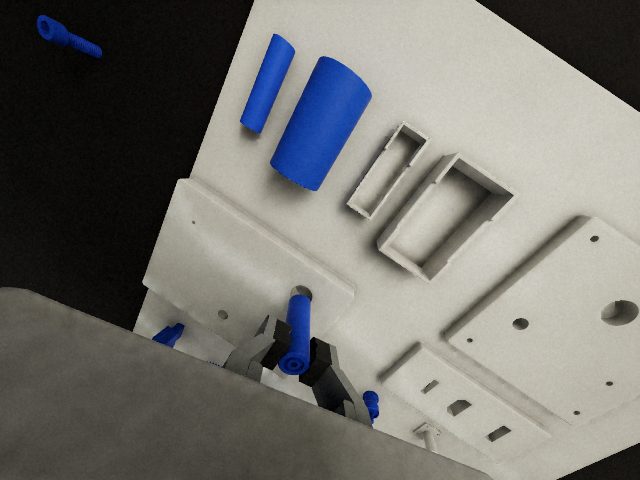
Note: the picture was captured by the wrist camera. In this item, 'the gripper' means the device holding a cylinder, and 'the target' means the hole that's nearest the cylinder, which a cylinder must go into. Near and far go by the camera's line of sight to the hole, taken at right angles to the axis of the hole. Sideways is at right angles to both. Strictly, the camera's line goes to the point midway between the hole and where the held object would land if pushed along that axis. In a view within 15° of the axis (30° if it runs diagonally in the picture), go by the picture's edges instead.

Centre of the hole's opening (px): (301, 295)
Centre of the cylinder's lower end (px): (299, 303)
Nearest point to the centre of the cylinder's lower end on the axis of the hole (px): (299, 299)
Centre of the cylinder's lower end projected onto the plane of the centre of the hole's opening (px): (301, 299)

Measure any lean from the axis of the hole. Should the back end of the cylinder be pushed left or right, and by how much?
Left, 13°

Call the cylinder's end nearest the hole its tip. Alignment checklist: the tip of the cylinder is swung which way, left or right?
left

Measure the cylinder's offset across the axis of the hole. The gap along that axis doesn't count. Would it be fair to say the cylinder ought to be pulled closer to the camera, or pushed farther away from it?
pulled

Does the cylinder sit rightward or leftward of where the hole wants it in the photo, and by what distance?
Rightward, 1.5 mm
